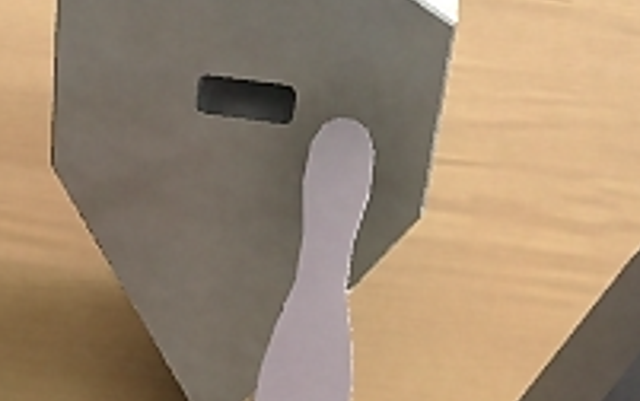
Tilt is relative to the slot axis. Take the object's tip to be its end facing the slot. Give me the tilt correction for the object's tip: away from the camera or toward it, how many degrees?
Away from the camera, 2°
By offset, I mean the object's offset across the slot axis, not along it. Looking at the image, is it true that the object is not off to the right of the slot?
No
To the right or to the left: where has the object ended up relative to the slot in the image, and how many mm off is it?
To the right, 13.1 mm
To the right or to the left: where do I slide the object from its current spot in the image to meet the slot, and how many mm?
To the left, 13.1 mm
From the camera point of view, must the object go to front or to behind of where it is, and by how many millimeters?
To behind, 3.2 mm
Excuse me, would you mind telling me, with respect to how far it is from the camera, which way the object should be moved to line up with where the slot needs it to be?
Farther from the camera
